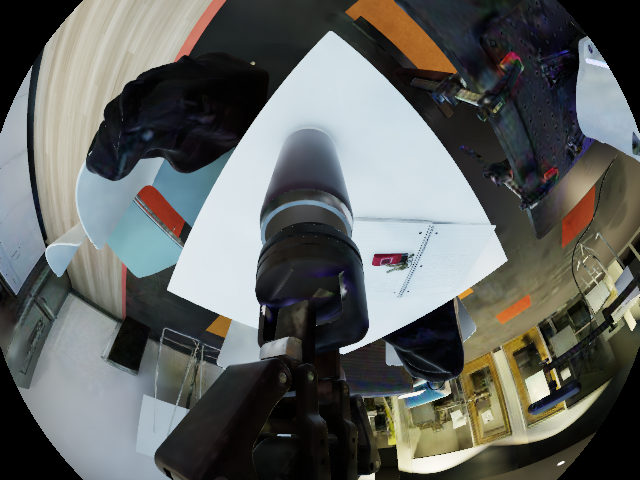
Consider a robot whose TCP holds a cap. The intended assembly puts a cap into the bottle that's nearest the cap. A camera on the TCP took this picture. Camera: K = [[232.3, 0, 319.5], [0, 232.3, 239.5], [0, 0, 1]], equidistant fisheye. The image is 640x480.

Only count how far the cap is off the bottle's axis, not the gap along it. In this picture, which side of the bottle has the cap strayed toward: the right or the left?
It has strayed toward the right.
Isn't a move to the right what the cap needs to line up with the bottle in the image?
No
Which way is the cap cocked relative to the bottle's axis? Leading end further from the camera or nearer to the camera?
further
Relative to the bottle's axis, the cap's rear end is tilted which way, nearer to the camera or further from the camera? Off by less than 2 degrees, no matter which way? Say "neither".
nearer
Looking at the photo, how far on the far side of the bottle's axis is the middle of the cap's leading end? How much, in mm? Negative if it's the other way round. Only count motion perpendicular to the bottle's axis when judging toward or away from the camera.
0
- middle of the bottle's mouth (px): (306, 239)
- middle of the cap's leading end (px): (310, 259)
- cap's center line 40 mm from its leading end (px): (310, 301)
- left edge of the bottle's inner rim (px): (264, 238)
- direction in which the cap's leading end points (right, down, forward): [-0.03, -0.62, 0.78]
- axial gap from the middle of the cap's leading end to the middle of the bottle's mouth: 23 mm
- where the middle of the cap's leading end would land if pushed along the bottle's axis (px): (310, 239)
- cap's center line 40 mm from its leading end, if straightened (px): (310, 302)
